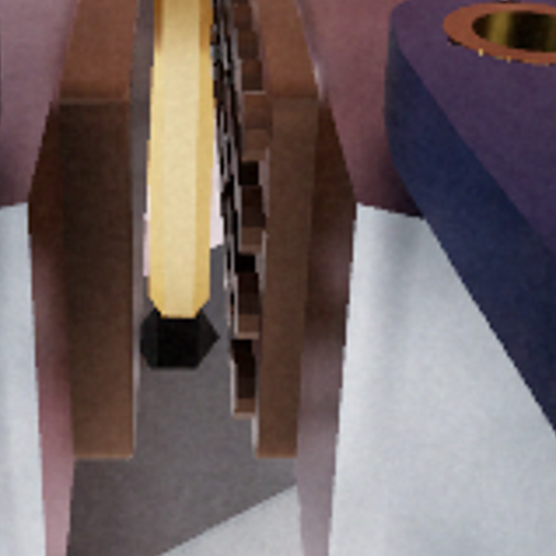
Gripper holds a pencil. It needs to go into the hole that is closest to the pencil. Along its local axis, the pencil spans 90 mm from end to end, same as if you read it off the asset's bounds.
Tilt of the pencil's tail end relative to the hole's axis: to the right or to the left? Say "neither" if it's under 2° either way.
neither
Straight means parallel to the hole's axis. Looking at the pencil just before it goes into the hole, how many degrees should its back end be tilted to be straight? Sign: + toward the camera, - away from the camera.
+8°
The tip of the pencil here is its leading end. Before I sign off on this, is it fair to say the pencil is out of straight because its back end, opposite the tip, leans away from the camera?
Yes
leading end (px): (178, 297)
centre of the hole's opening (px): (175, 336)
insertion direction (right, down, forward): [0.01, 0.69, 0.73]
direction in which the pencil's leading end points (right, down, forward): [-0.01, 0.78, 0.63]
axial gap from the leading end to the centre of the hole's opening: 7.4 mm
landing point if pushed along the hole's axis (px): (179, 336)
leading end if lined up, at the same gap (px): (174, 298)
